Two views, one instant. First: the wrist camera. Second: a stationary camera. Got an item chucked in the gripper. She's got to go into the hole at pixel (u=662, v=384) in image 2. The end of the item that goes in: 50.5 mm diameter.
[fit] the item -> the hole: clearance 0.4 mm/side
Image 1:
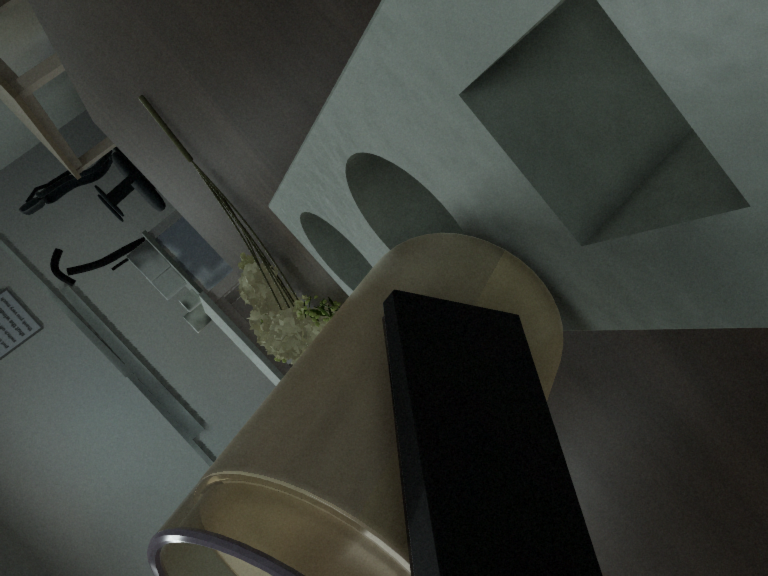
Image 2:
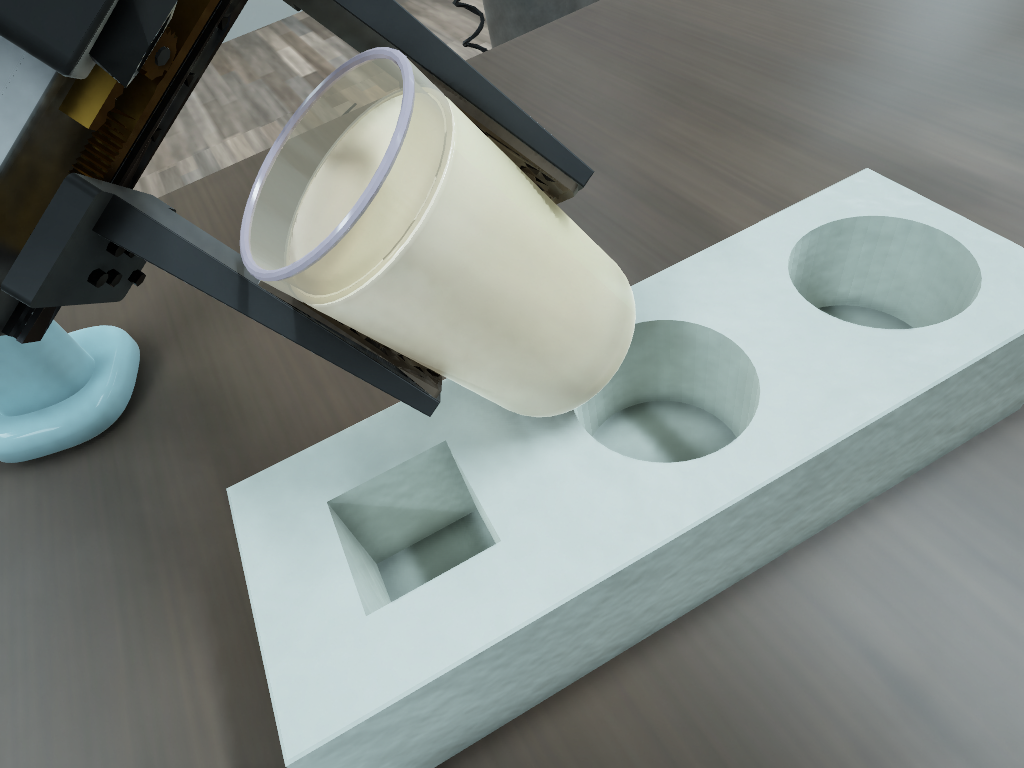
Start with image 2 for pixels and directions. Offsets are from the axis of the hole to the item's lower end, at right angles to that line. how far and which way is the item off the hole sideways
27 mm left

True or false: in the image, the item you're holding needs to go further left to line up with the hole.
False

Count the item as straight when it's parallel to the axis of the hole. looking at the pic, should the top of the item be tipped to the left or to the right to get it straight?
right

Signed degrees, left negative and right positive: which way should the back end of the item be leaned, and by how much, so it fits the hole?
+27°

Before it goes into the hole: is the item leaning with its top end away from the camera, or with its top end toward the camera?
toward

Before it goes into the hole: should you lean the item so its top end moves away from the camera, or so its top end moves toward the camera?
away

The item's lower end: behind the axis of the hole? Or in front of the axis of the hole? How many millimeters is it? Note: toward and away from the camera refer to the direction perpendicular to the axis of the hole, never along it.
12 mm behind

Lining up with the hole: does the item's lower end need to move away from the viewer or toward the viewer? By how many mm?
12 mm toward

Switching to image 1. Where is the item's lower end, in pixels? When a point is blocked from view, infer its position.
(463, 315)

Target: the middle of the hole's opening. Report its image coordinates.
(410, 228)

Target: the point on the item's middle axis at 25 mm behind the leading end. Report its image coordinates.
(425, 383)

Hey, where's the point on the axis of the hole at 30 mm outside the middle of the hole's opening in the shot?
(333, 301)

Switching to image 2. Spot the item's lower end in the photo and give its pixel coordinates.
(559, 336)

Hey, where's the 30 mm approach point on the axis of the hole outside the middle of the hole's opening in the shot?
(661, 306)

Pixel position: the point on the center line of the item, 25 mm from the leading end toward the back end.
(505, 297)

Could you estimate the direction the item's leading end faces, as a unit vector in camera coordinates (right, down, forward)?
[0.61, 0.35, 0.71]

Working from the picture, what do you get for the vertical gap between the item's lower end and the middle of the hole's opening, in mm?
12

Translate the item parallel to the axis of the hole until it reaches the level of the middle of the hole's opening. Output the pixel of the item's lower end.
(564, 363)

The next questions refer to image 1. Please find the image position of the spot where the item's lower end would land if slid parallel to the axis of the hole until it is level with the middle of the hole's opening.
(493, 284)

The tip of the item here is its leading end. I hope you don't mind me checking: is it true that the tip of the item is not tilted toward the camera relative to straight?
Yes

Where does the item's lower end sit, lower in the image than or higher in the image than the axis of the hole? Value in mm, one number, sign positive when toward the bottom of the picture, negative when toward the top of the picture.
+26
